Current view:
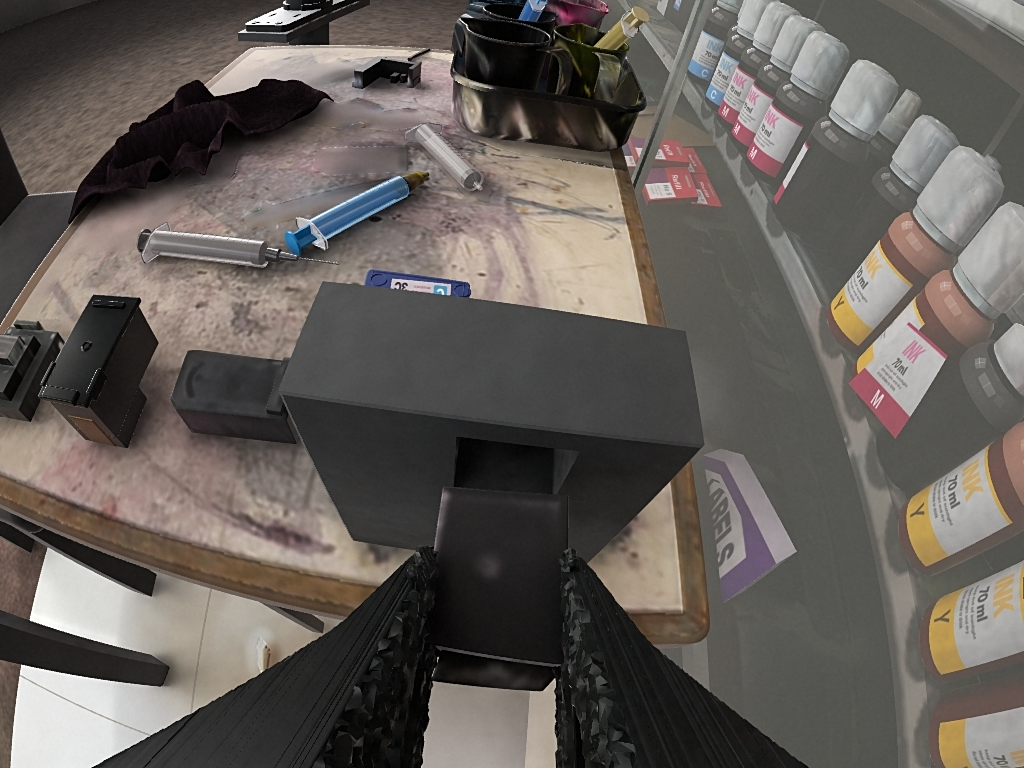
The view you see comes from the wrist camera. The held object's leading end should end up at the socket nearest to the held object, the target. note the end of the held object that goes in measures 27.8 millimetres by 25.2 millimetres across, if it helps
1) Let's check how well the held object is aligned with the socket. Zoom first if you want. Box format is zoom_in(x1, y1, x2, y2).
zoom_in(380, 378, 770, 768)
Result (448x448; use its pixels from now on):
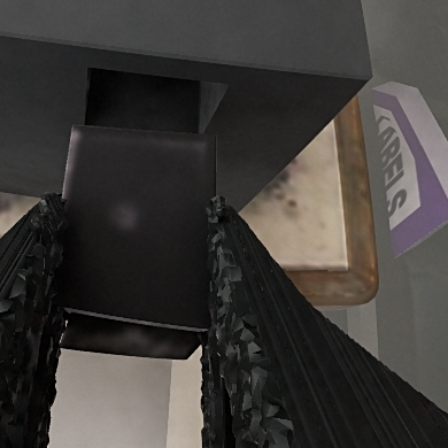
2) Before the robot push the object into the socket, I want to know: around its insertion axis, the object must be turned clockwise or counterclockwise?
Clockwise
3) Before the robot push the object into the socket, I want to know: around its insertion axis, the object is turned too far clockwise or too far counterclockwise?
Too far counterclockwise
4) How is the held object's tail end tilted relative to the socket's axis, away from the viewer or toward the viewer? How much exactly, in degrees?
Away, 1°
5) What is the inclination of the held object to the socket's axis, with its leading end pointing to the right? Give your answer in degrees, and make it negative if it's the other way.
1
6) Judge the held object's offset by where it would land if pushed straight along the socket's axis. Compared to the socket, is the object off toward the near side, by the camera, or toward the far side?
Toward the near side, 2 mm.
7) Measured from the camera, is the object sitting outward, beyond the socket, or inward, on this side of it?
Inward
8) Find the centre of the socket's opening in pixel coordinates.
(149,108)
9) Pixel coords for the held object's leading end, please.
(145,156)
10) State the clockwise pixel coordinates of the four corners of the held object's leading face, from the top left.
(72,122), (217,133), (204,181), (88,172)
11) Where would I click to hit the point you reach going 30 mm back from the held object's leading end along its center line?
(130,313)
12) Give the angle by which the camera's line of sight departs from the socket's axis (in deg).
65°
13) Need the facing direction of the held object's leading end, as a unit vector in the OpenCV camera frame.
[0.08, -0.83, 0.56]
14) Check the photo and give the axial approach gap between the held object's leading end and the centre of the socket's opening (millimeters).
11 mm
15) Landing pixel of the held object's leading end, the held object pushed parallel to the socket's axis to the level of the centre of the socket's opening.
(149,104)
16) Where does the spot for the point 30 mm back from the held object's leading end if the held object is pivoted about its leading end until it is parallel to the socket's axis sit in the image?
(132,313)
